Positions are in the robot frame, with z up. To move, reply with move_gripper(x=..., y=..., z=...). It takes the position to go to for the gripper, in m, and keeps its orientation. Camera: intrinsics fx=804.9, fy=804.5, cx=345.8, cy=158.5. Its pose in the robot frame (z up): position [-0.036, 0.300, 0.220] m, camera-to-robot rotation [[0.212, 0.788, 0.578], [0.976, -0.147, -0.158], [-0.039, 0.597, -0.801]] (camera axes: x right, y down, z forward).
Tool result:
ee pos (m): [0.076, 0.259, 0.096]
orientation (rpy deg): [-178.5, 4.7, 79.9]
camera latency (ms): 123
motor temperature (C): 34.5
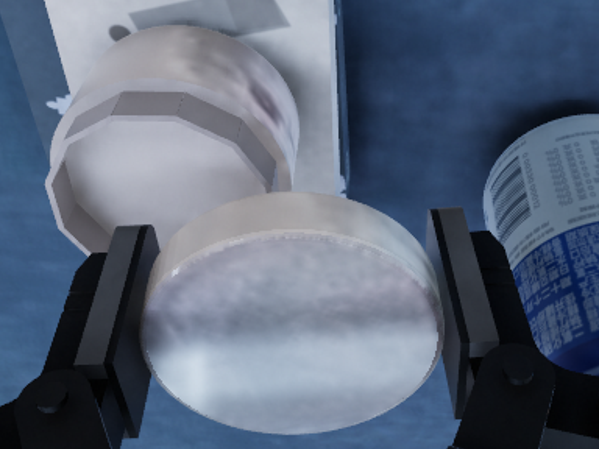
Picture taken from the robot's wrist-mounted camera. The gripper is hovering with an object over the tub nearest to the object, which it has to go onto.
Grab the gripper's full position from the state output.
[0.076, 0.259, 0.096]
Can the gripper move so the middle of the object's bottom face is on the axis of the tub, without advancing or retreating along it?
move_gripper(x=0.066, y=0.229, z=0.096)
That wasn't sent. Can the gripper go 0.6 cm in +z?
move_gripper(x=0.076, y=0.259, z=0.102)
